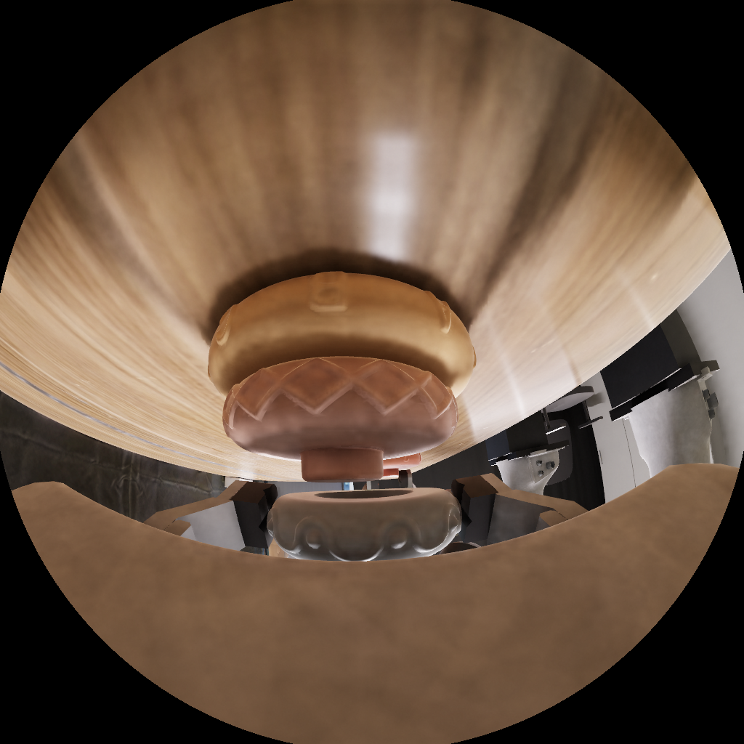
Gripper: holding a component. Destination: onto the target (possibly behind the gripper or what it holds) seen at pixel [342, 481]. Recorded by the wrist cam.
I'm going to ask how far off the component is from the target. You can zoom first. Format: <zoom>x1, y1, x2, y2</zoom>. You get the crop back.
<zoom>260, 390, 520, 650</zoom>
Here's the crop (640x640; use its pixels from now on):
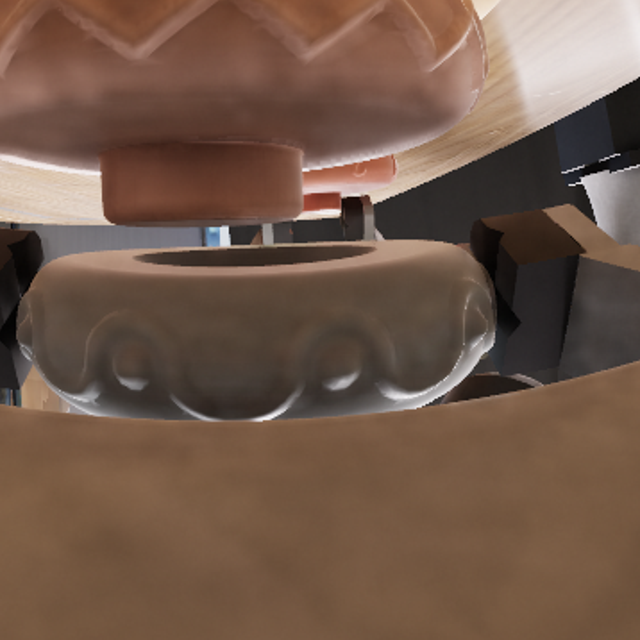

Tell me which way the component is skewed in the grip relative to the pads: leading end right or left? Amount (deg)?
1 degree left

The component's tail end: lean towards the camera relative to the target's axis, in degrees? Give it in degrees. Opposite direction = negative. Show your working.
If it were straight, the component would be seen about 91° from end-on
It's seen about 94° from end-on
Its tail end leans 94 - 91 = 3° away from the camera, so its leading end points towards the camera
Answer: -3

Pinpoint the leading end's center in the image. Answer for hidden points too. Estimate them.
(254, 255)

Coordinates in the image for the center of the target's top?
(203, 224)

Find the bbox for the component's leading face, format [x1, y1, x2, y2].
[41, 237, 466, 278]

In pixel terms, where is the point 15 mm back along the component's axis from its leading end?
(259, 362)

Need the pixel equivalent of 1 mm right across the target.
7.8

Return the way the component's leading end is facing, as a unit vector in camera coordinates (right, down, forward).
[-0.05, -0.93, 0.38]

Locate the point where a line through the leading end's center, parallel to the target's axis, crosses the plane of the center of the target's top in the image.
(252, 223)
